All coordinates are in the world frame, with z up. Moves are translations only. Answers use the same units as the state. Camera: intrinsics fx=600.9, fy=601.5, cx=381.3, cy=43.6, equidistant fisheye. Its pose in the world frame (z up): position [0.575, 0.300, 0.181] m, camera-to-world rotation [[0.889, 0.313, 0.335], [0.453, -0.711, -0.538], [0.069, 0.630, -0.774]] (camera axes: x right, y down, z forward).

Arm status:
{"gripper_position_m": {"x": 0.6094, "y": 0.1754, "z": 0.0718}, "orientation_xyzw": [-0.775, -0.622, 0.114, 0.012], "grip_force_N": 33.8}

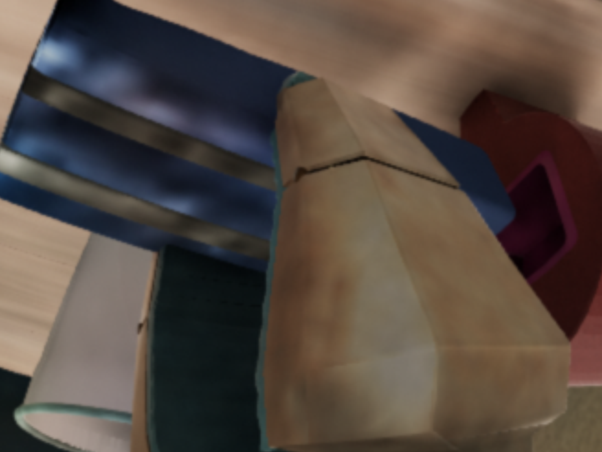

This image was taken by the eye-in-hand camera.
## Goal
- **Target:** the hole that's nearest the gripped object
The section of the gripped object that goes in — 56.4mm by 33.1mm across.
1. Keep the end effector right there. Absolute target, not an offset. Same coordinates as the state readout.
{"x": 0.6094, "y": 0.1754, "z": 0.0718}

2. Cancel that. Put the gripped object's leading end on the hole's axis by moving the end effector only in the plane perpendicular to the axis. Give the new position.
{"x": 0.6094, "y": 0.1756, "z": 0.0723}
